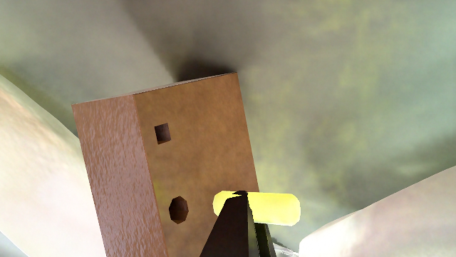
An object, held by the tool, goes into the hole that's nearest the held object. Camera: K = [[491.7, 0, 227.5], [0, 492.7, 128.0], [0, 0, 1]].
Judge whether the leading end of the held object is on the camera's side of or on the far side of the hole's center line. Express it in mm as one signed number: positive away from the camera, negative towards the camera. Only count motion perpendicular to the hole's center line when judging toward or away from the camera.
1

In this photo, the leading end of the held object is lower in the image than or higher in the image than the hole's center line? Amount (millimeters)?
Higher, 3 mm

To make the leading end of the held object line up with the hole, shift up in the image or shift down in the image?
Down

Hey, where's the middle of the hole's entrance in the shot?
(178, 210)

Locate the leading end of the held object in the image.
(218, 204)

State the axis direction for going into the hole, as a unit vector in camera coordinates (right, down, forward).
[-0.76, 0.06, 0.65]

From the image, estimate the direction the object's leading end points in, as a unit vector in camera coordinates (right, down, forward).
[-0.76, 0.05, 0.65]

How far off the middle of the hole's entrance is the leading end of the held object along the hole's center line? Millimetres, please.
17 mm

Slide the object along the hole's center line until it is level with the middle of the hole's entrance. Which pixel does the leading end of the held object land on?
(180, 202)
